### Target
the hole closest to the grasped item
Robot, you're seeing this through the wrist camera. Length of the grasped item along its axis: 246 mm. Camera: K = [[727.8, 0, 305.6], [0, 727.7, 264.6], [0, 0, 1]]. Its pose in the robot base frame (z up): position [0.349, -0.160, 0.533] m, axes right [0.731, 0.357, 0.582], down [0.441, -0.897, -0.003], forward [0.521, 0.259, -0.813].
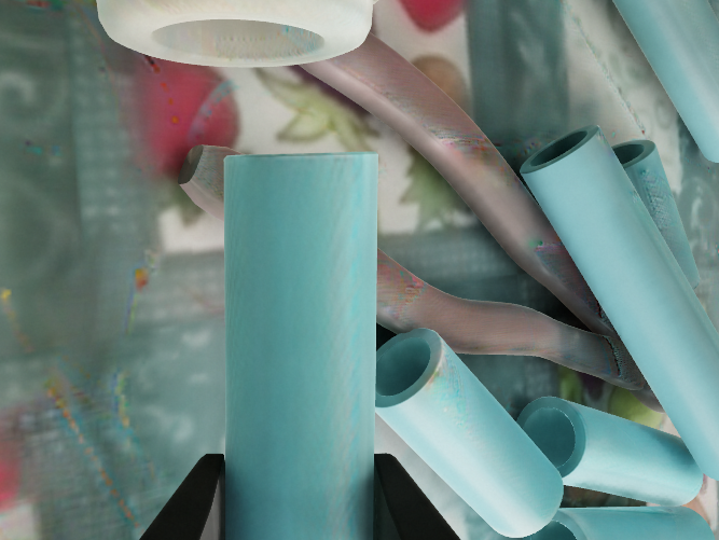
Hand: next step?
Tilt the grasped item's rear end 3 degrees towards the camera, pivoting on its leading end. Shift the grasped item 8 mm left and 2 mm towards the camera. Then guide it straight in.

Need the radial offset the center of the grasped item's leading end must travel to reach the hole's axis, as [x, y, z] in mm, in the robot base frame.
[-7.0, -3.6, -3.2]

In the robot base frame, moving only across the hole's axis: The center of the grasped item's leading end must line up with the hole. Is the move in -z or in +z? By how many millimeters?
-z, 3 mm

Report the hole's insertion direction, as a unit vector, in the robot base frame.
[-0.47, 0.88, 0.05]
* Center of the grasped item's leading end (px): [301, 149]
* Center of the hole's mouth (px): [238, 42]
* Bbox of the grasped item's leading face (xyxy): [224, 145, 378, 153]
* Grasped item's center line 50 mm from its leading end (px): [299, 502]
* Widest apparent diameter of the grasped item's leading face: 154 px
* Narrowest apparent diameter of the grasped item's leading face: 8 px
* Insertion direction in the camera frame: [0.00, -1.00, -0.06]
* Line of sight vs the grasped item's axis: 87 degrees
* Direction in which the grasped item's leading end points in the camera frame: [0.01, -0.99, -0.11]

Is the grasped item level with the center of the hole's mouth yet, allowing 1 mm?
No
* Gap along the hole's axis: 14 mm
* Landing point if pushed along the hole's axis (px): [301, 46]
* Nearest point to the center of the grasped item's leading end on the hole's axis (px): [238, 148]
